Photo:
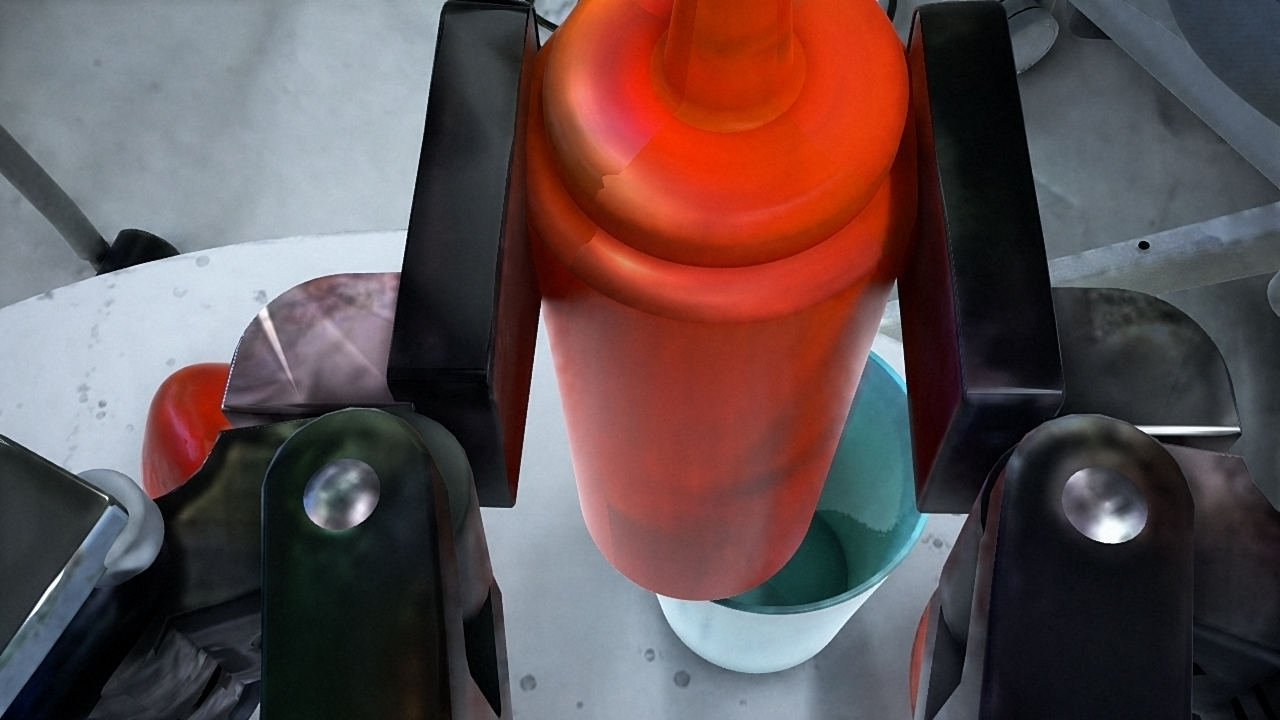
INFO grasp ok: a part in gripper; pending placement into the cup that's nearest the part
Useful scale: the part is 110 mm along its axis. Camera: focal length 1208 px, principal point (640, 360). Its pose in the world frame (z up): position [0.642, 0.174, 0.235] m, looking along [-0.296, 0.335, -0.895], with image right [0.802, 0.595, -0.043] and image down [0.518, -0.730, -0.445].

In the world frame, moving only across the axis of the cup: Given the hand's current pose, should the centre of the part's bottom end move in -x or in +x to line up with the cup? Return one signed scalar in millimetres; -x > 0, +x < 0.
-5.7

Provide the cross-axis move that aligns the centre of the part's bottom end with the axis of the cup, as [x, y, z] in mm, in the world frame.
[5.7, 11.4, 0.0]

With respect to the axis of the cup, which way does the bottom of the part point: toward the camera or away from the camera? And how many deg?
away, 4.4°

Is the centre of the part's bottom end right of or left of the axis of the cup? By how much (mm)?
left, 10.7 mm

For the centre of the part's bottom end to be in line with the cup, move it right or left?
right

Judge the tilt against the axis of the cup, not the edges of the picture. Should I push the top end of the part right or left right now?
Left

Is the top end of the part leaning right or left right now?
Right

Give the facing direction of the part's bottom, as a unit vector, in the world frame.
[-0.08, 0.04, -1.00]

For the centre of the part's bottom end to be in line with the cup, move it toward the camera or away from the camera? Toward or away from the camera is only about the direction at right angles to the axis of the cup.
away

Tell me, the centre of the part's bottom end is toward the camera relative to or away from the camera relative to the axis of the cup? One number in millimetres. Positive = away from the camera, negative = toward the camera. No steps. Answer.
-6.9
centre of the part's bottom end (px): (697, 484)
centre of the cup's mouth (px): (772, 457)
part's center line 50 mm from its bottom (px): (717, 355)
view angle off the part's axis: 16.1°
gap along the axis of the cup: 4.2 mm
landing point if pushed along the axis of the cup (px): (697, 494)
